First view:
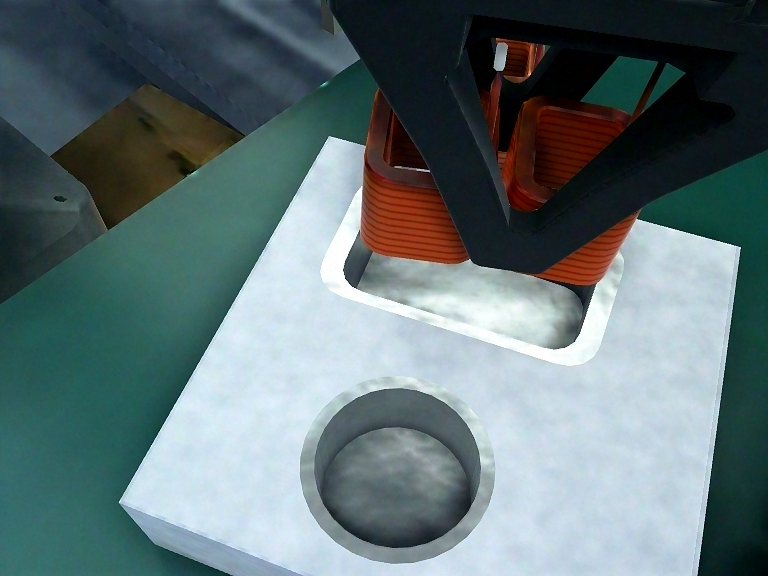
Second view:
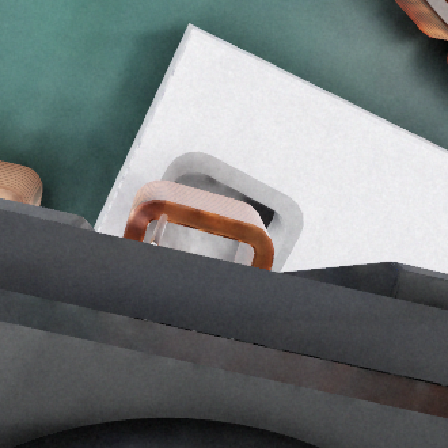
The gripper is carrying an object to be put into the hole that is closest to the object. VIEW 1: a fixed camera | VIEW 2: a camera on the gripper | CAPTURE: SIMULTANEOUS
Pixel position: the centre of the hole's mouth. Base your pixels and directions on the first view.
[472, 263]

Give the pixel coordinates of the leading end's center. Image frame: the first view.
[486, 216]

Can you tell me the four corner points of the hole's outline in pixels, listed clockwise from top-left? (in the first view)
[382, 182], [606, 244], [577, 358], [333, 282]

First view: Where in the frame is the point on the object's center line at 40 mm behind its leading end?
[528, 66]

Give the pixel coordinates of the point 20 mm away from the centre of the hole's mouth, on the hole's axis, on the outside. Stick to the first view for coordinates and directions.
[482, 206]

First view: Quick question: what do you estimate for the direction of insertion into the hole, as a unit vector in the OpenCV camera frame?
[0.00, 0.56, 0.83]

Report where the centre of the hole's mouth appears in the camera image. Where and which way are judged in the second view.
[189, 286]

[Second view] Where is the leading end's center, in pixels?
[176, 298]

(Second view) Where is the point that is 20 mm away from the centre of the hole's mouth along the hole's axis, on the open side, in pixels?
[191, 323]

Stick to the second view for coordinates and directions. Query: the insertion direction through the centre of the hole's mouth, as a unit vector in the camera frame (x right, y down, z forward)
[-0.03, -0.27, 0.96]

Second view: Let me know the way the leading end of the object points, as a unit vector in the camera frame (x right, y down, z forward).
[-0.02, -0.20, 0.98]

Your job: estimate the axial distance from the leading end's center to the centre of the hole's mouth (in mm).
12.2 mm

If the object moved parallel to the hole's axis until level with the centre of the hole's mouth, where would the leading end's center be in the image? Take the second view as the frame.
[175, 278]

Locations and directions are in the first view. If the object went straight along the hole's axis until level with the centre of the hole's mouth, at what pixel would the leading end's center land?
[480, 250]

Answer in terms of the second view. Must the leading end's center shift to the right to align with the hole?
yes

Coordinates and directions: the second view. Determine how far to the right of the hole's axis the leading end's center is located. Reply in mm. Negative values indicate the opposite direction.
-3.2

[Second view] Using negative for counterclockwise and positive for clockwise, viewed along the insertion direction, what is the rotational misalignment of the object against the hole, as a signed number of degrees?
-13°

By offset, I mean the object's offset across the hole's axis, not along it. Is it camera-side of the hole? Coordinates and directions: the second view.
Yes.

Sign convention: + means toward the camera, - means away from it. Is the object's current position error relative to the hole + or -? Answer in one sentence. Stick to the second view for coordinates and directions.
The error is +.

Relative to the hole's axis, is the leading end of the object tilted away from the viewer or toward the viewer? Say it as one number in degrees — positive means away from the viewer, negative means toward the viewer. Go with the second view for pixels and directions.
4

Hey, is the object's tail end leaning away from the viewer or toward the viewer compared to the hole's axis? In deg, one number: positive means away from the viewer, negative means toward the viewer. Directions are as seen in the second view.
-4
